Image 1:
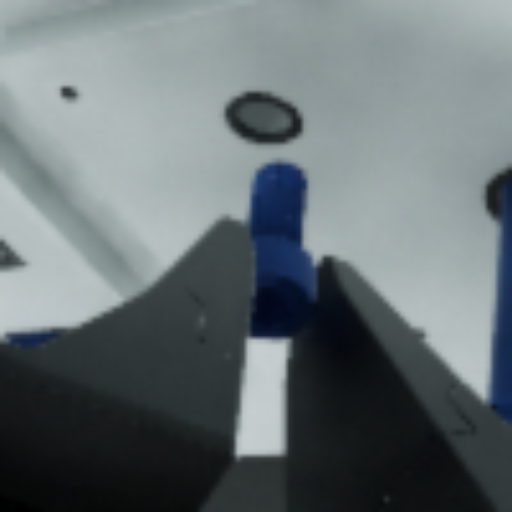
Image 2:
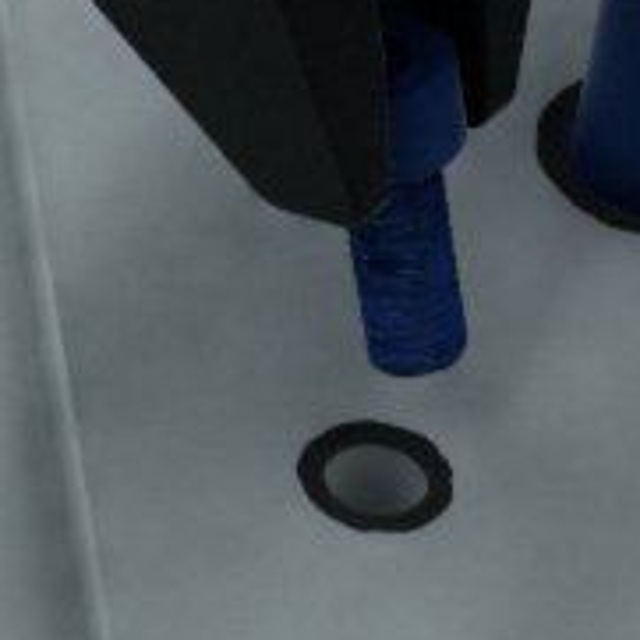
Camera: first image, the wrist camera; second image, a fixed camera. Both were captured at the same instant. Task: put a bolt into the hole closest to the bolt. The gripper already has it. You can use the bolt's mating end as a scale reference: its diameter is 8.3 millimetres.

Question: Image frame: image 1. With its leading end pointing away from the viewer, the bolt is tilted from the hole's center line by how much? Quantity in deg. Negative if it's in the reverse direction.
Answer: 17.2
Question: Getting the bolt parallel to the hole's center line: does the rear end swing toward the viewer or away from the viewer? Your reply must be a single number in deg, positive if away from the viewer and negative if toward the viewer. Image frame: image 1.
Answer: 17.2
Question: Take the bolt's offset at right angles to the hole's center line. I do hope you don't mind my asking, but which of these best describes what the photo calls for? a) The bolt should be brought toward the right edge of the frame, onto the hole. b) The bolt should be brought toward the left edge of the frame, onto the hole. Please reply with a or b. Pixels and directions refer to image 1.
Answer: b
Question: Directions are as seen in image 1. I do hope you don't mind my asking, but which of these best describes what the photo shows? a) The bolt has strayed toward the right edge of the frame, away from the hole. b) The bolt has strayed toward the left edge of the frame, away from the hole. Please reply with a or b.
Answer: a
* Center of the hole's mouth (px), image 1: (263,119)
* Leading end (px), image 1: (280,182)
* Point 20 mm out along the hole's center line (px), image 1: (241,222)
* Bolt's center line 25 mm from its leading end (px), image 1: (269,291)
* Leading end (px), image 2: (418,351)
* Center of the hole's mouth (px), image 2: (376,476)
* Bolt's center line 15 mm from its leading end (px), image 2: (395,199)
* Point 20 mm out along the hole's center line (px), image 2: (407,306)
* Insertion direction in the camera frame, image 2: [-0.06, 0.66, 0.75]
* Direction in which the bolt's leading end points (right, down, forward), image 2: [0.18, 0.77, 0.61]
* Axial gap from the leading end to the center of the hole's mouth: 11.0 mm
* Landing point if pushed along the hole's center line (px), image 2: (401,443)
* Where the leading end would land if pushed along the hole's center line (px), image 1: (291,126)
